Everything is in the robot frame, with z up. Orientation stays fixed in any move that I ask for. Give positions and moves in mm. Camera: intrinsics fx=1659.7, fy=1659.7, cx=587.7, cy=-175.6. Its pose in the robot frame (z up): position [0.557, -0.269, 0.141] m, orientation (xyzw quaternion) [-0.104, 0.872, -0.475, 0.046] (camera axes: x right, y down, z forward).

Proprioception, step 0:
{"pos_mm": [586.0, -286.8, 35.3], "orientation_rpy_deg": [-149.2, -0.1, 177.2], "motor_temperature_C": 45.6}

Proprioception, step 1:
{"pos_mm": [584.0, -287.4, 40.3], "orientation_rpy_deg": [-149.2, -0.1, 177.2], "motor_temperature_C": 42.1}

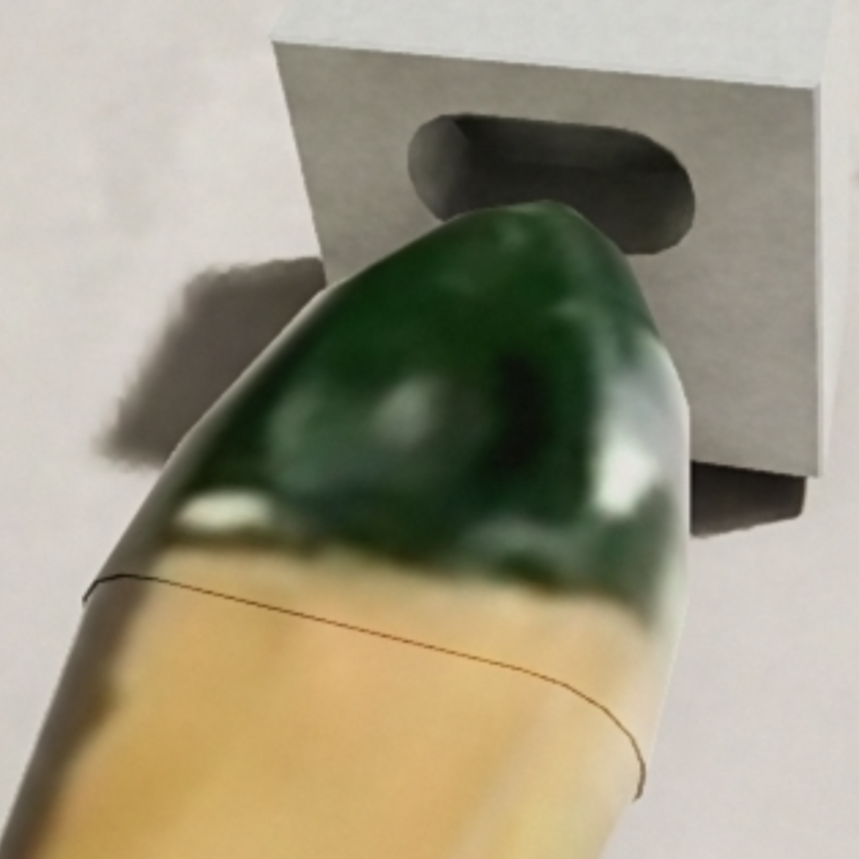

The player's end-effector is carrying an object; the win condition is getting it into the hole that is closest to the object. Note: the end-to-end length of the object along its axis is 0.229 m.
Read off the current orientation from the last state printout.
[-149.2, -0.1, 177.2]
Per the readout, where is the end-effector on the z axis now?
40.3 mm
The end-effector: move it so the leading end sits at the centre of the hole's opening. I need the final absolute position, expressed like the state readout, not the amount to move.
[586.5, -294.8, 36.3]
